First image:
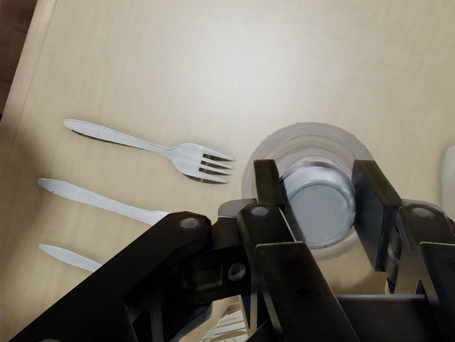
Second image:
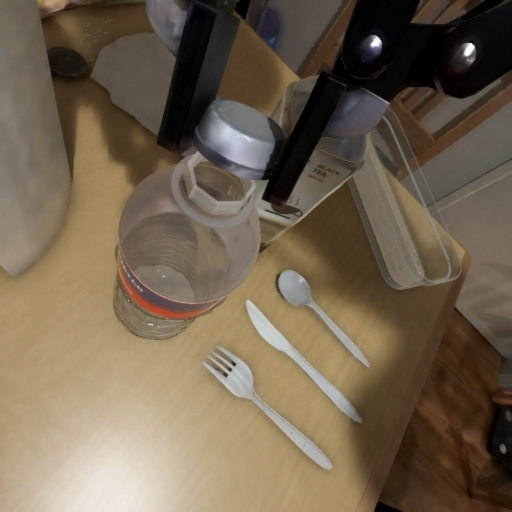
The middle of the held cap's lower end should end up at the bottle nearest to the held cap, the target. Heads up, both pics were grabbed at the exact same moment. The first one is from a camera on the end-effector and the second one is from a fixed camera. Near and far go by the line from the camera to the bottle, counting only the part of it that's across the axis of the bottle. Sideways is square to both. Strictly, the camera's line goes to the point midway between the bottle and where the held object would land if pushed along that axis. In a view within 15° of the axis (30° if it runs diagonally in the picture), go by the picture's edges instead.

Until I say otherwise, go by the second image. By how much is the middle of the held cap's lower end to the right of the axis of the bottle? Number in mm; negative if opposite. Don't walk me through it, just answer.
0.6
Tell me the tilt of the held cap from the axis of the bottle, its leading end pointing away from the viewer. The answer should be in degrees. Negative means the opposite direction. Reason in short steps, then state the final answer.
If it were straight, the held cap would be seen about 43° from end-on
It's seen about 66° from end-on
Its top leans 66 - 43 = 23° away from the viewer, so its leading end points toward the viewer
Answer: -23
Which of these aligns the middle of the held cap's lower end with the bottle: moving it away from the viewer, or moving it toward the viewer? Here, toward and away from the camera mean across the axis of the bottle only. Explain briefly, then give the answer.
Leading end at [236, 152], bottle at [223, 174]
Gap along the axis ≈ 7.4 mm
Pushed straight on, it lands at [229, 166]
Its miss has a component of 10.4 px away from the viewer
Scale that way ≈ 2.27 px/mm
Offset = 10.4 / 2.27 = 4.6 mm
Answer: toward
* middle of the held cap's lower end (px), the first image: [312, 201]
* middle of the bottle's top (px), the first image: [313, 189]
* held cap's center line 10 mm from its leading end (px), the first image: [316, 213]
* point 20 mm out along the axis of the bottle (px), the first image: [314, 188]
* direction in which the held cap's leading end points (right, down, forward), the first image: [0.03, -0.33, 0.94]
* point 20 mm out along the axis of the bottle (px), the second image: [244, 135]
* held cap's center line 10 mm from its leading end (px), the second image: [248, 124]
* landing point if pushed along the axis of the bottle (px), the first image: [312, 201]
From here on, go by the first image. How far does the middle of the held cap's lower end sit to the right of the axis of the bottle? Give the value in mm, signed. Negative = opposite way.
-0.4
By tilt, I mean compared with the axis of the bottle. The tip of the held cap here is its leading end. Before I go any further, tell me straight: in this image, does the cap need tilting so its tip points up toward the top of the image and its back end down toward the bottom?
No
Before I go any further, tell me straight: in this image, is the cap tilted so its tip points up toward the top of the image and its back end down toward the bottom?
Yes
